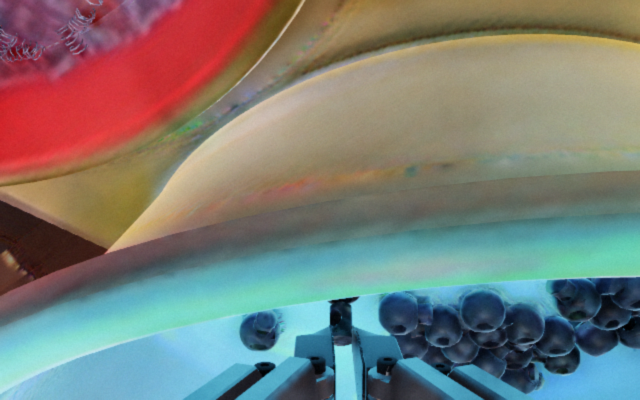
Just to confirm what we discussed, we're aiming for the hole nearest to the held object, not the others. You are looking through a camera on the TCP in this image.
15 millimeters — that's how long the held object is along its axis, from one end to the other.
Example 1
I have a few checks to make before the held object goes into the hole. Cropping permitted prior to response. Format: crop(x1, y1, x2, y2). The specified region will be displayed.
crop(300, 270, 400, 370)
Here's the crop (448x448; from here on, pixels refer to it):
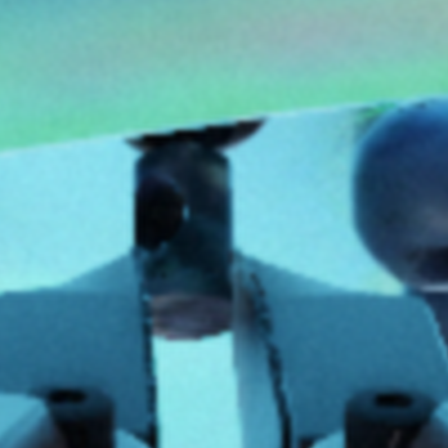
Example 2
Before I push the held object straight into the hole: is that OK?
Yes. It's lined up and straight, so slide it straight in.
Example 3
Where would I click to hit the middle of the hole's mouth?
(184, 126)
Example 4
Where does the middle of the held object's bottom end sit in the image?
(181, 144)
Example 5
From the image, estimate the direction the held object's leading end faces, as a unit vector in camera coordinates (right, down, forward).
[0.00, -0.80, 0.59]
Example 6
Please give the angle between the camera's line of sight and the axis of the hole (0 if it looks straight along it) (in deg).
62.0
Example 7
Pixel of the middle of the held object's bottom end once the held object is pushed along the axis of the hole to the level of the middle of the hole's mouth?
(181, 126)
